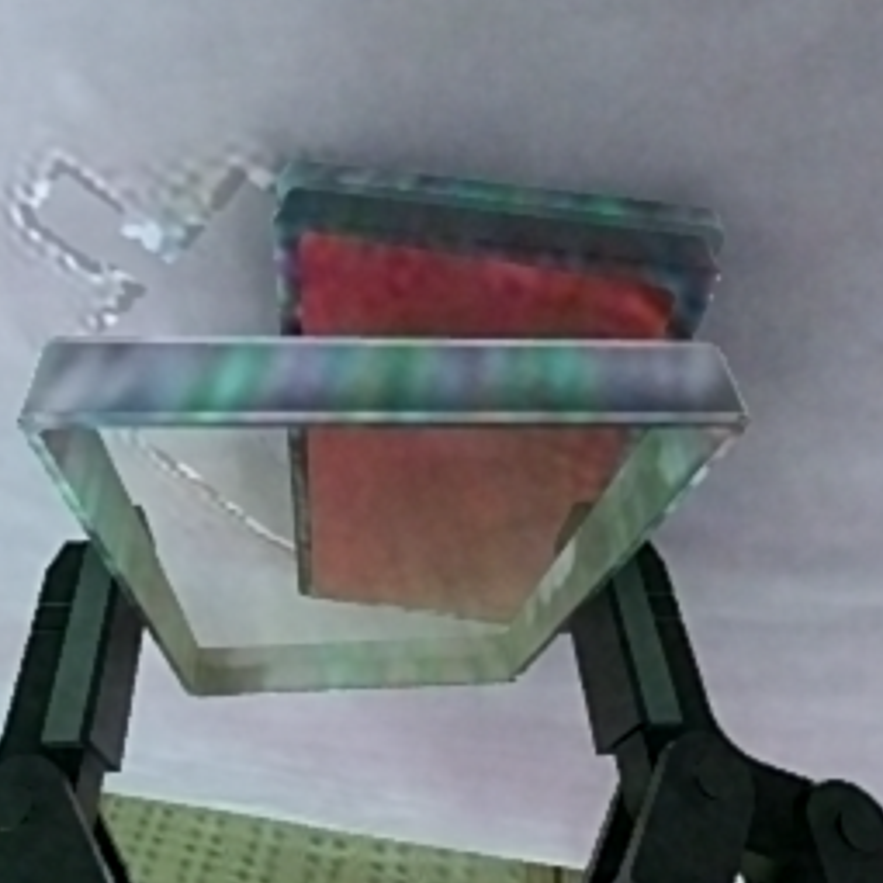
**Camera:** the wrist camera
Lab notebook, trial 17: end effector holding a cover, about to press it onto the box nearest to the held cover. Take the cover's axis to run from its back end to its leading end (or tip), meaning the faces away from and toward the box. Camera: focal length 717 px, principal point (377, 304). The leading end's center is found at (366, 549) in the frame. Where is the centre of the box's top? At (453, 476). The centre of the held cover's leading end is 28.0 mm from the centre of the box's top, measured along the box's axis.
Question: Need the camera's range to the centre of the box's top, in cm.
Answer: 16.3 cm
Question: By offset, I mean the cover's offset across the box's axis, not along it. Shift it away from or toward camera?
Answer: Away
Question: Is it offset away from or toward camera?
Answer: Toward
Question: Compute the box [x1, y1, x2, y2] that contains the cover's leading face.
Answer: [34, 334, 729, 650]
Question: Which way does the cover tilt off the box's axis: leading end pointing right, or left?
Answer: Left
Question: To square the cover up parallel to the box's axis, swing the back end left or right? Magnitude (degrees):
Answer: Left, 13°
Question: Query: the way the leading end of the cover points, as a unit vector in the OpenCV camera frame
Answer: [-0.04, -0.77, 0.64]
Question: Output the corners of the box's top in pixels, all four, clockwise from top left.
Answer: (268, 210), (726, 266), (573, 648), (296, 595)
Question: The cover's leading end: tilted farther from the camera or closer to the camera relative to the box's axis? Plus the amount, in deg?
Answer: Closer, 12°
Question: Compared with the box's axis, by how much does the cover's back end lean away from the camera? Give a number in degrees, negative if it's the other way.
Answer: 12
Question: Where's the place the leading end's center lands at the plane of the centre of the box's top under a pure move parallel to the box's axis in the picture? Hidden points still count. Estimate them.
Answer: (391, 436)
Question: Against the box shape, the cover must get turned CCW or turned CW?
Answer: CCW
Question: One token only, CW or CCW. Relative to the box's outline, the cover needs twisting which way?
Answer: CCW
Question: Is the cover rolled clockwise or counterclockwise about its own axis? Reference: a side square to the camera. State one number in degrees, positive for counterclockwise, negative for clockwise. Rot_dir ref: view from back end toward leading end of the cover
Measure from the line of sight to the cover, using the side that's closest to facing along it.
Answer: -4
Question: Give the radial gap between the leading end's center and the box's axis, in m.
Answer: 0.017 m
